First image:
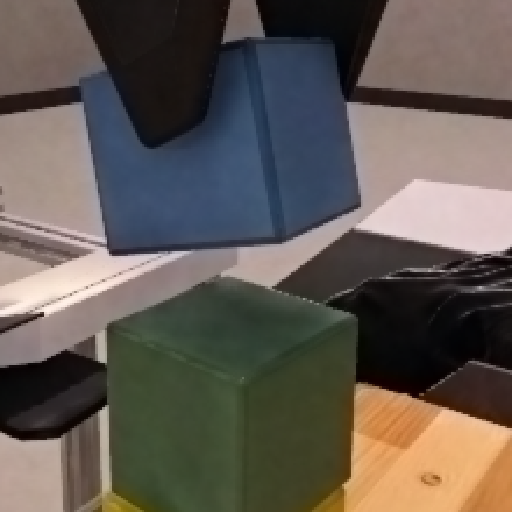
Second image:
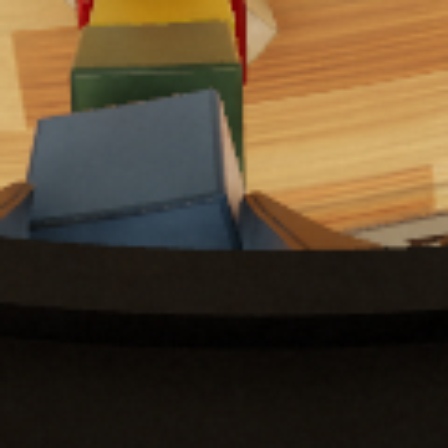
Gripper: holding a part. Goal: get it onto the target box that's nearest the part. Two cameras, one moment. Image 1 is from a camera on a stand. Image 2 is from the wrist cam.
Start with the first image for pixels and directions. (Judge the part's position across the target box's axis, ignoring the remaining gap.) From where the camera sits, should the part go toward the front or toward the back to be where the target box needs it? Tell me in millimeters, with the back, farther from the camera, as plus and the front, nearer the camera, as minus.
-1.5 mm
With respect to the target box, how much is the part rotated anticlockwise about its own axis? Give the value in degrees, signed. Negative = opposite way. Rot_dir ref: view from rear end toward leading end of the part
11
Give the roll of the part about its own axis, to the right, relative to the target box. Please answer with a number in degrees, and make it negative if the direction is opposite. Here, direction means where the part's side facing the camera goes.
11
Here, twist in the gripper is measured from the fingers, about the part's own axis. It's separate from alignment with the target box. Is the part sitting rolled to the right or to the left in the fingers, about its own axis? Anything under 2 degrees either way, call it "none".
Right
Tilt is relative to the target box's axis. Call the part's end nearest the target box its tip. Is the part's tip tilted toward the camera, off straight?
Yes.
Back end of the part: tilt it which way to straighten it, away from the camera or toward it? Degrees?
Toward the camera, 10°
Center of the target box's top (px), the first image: (234, 318)
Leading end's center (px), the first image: (240, 232)
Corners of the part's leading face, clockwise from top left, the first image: (105, 258), (208, 222), (365, 207), (283, 245)
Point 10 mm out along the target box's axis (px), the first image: (235, 257)
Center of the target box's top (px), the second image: (158, 144)
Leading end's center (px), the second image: (148, 177)
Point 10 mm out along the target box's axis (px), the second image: (158, 165)
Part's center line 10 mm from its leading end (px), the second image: (147, 215)
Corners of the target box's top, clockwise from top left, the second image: (68, 68), (242, 64), (245, 212), (76, 217)
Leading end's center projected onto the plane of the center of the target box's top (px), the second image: (148, 146)
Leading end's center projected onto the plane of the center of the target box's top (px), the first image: (239, 314)
